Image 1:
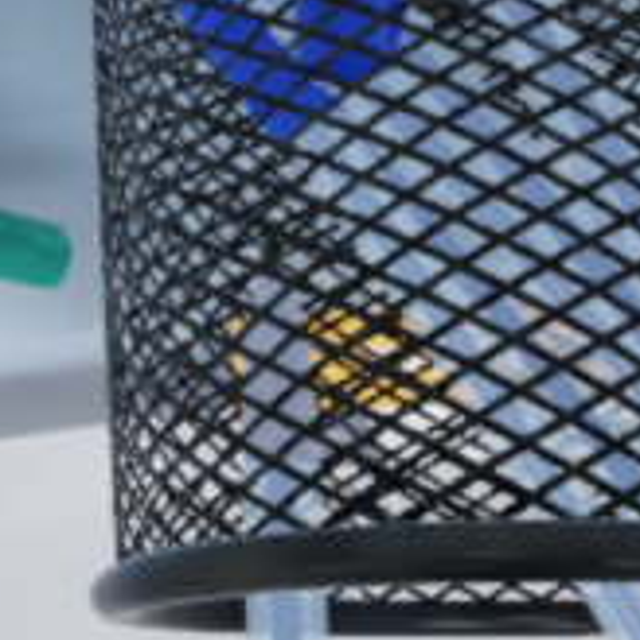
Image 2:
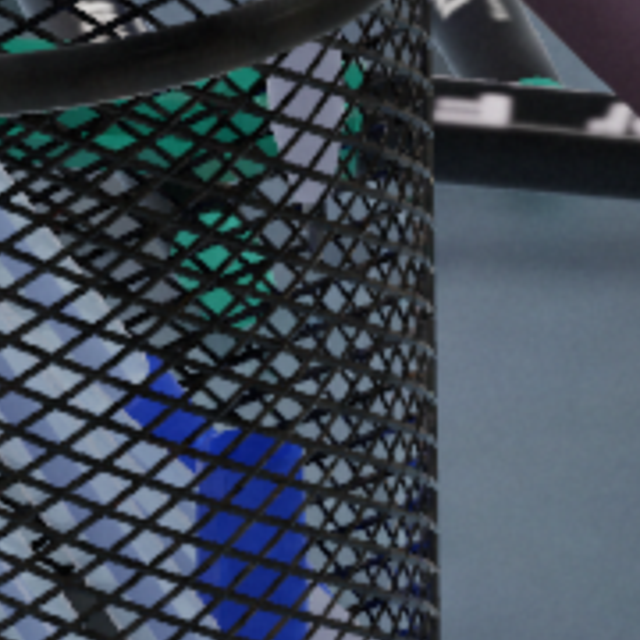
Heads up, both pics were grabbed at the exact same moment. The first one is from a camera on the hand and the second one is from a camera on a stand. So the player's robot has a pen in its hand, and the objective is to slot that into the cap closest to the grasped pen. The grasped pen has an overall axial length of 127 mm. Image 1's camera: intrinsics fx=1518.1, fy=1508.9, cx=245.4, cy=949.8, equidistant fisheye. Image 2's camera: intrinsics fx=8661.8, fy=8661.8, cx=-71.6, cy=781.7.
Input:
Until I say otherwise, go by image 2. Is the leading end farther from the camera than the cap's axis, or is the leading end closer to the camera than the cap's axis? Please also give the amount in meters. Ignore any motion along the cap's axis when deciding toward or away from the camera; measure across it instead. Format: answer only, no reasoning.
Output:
0.0039 m farther
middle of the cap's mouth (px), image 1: (344, 70)
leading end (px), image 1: (270, 218)
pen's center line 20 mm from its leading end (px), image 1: (278, 417)
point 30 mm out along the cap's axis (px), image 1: (354, 351)
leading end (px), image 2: (317, 259)
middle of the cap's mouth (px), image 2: (249, 447)
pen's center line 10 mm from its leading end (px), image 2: (310, 154)
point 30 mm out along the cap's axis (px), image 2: (239, 138)
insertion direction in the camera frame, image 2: [0.05, 0.88, 0.47]
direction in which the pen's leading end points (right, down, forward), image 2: [0.09, 0.90, 0.43]
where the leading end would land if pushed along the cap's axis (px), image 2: (322, 426)
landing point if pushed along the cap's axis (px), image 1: (266, 69)
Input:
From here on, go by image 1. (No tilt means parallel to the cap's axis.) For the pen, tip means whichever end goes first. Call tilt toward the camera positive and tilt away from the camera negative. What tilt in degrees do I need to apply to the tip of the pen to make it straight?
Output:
-3.1°
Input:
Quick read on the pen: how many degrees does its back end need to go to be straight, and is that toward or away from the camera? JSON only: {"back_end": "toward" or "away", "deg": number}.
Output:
{"back_end": "toward", "deg": 3.1}
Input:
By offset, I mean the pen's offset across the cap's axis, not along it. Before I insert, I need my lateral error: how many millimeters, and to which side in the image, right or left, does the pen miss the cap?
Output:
7.6 mm, left
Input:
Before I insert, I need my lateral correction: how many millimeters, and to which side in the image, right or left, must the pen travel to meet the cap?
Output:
7.6 mm, right
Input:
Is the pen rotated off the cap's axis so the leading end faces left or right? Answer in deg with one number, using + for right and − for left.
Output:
-0.7
